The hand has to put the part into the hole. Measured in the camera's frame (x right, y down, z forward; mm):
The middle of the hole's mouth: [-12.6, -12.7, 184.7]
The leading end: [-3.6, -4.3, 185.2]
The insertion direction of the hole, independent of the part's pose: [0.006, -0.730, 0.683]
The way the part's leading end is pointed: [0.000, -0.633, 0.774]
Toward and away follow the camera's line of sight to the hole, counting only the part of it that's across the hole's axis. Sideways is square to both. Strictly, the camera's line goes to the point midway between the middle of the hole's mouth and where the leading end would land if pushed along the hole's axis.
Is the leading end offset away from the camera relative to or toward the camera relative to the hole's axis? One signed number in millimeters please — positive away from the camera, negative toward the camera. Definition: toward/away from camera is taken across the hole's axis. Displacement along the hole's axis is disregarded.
5.5

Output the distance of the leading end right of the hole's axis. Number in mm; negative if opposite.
9.4

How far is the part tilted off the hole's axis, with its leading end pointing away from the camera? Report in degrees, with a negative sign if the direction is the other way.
8
